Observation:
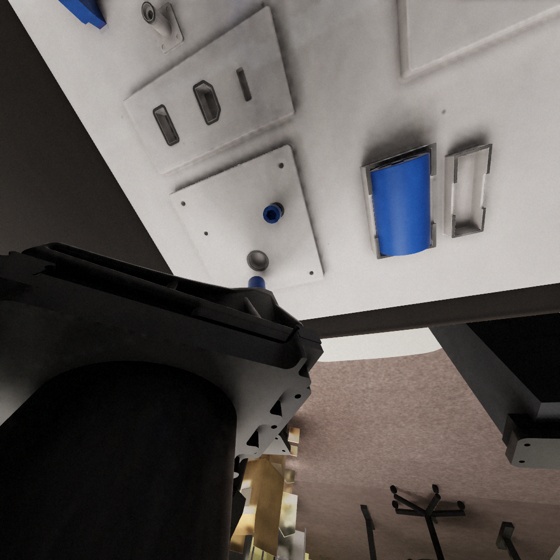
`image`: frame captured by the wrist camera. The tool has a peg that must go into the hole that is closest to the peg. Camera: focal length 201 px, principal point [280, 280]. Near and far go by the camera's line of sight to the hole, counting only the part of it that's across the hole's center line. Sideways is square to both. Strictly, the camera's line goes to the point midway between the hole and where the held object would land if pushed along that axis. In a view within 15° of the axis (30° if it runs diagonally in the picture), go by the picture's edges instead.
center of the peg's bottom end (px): [256, 283]
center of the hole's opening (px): [257, 261]
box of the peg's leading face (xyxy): [247, 275, 265, 290]
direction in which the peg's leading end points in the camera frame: [-0.12, -0.44, 0.89]
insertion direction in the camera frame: [0.17, -0.47, 0.87]
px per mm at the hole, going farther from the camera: 0.9
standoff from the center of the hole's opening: 10.3 mm
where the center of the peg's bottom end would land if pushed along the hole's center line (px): [259, 278]
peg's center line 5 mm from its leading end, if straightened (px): [255, 286]

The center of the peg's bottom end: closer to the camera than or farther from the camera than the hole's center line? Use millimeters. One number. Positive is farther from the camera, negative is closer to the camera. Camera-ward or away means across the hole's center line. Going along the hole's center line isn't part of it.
15.2

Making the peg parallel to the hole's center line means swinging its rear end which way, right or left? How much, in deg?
Unclear from this view: somewhere between 32° left and 2° left. A closer look or another angle would help.

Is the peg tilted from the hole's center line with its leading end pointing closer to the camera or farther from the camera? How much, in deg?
Hard to tell from this view: somewhere between 11° closer and 19° farther. I'd look again from closer, or from another side.
